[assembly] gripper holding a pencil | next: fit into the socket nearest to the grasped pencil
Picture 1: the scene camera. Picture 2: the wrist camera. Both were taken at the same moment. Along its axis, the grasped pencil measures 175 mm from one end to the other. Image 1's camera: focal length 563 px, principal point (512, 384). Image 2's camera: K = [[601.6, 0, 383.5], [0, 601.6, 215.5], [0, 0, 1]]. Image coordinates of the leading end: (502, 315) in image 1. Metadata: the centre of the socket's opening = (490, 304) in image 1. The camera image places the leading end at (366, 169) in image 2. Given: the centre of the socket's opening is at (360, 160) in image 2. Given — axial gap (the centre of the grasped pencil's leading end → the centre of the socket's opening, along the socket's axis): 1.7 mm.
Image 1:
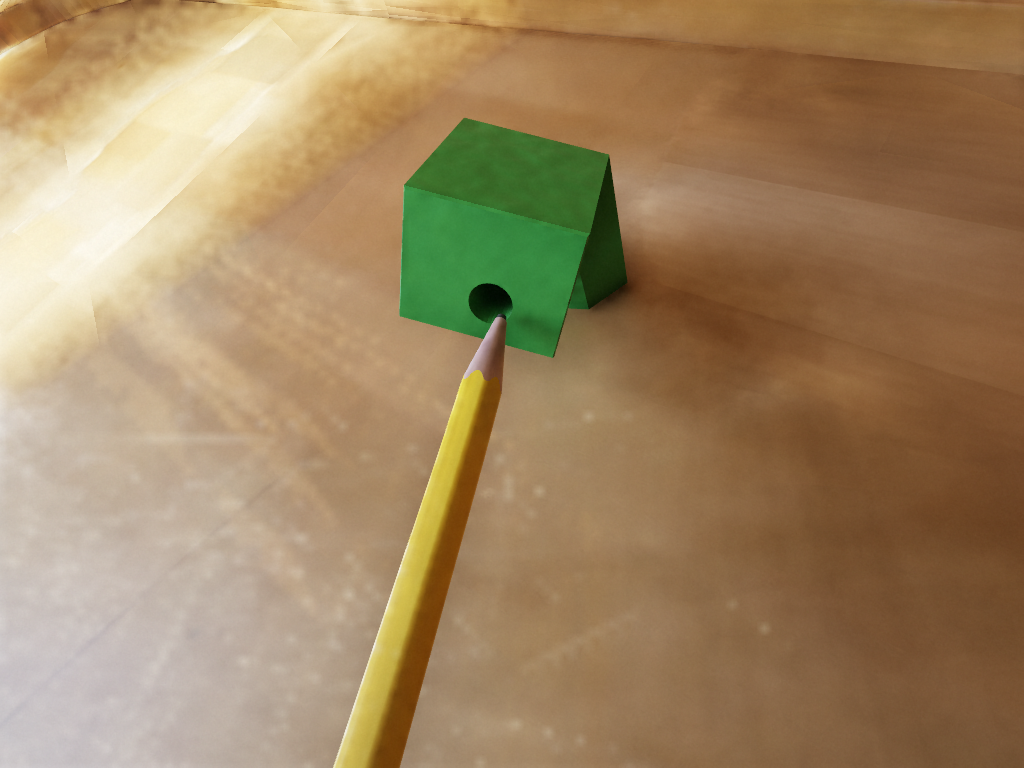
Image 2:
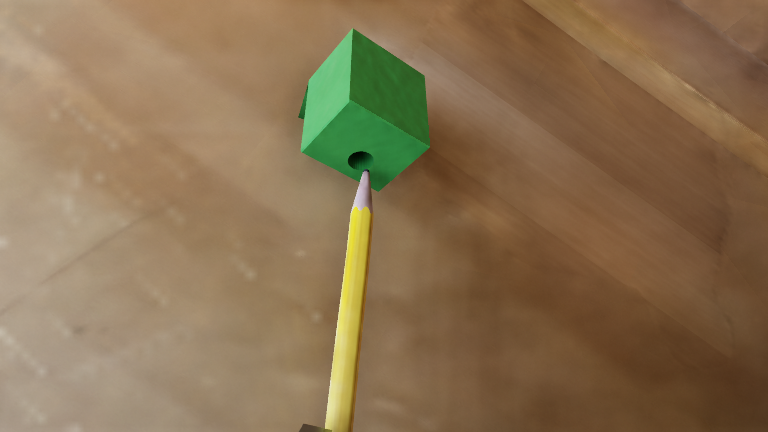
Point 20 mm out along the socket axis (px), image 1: (459, 374)
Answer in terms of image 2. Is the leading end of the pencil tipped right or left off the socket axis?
Right
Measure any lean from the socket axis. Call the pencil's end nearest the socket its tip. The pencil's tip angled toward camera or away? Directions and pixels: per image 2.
toward
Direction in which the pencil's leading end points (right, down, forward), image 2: [0.08, -0.86, 0.50]
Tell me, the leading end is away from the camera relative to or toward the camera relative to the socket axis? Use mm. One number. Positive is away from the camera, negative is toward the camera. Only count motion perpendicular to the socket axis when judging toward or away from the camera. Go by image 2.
+2.0
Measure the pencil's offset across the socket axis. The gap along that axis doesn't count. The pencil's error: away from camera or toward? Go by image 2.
Away from the camera.
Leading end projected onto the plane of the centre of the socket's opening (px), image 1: (504, 310)
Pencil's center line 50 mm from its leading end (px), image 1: (417, 595)
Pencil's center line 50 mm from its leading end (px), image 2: (349, 317)
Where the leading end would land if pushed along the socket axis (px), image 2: (366, 165)
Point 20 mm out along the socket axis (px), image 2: (359, 208)
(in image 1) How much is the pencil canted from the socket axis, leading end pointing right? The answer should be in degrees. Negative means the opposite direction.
-4
